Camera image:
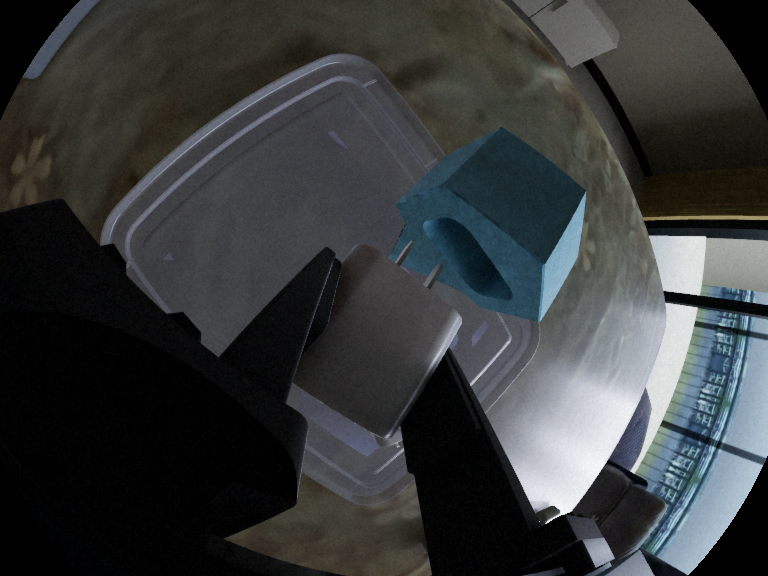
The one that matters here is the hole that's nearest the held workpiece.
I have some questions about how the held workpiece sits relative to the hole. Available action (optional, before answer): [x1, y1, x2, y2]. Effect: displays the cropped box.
[200, 60, 640, 500]
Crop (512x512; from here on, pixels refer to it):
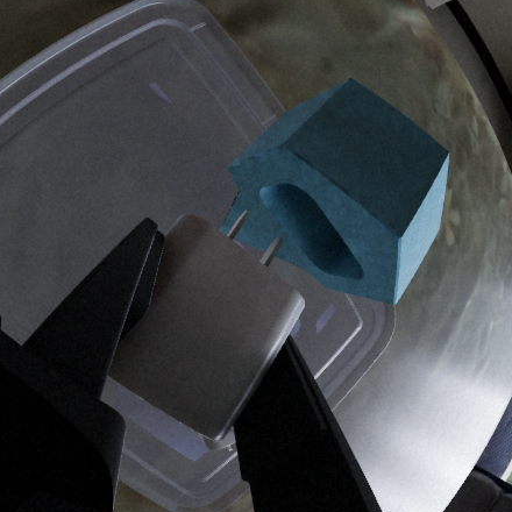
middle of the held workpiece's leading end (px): (263, 225)
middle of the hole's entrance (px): (311, 234)
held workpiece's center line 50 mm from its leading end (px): (167, 369)
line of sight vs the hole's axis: 65 degrees
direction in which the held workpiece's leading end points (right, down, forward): [0.54, -0.79, 0.30]
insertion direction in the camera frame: [0.66, -0.73, 0.17]
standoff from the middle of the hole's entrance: 13 mm
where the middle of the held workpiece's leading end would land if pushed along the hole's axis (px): (289, 196)
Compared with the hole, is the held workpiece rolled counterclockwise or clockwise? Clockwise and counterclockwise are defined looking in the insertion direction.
counterclockwise
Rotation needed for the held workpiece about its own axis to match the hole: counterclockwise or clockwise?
clockwise
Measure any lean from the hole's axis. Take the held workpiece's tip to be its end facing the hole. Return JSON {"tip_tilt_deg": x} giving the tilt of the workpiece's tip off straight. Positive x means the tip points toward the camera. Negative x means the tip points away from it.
{"tip_tilt_deg": -7}
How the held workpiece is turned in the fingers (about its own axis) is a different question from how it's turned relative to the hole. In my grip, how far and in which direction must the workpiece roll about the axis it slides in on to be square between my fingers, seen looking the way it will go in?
10° clockwise
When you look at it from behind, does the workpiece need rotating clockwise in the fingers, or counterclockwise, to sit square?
clockwise
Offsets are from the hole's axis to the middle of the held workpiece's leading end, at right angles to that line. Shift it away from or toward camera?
Away
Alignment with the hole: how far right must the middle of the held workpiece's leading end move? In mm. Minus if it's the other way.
14
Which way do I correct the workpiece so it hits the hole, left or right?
right
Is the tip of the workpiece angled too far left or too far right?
Too far left
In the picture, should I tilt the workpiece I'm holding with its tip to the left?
No
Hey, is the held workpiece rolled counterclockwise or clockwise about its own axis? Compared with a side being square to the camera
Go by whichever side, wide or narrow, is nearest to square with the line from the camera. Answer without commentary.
clockwise
